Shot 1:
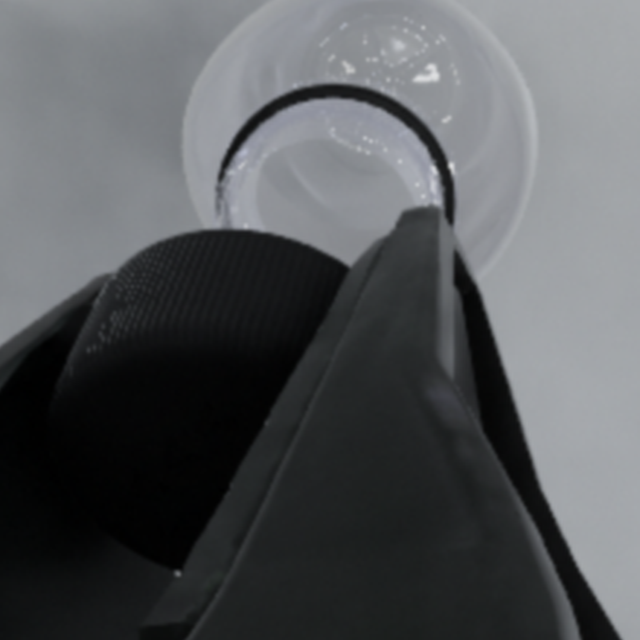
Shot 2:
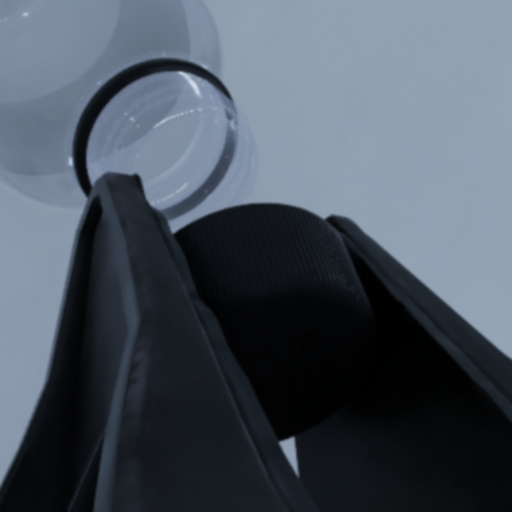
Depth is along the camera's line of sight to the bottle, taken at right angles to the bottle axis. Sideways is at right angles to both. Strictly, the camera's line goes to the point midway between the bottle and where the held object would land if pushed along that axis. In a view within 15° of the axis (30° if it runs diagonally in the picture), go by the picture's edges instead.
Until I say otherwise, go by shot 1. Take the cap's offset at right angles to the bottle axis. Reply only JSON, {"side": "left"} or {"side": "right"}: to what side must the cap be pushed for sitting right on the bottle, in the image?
{"side": "right"}

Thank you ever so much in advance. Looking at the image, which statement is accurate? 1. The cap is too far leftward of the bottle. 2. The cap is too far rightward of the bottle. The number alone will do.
1

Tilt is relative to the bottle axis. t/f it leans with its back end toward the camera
false

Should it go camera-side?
Yes.

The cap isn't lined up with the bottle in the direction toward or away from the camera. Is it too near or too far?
Too far

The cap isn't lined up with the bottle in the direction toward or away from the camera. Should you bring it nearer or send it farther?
Nearer
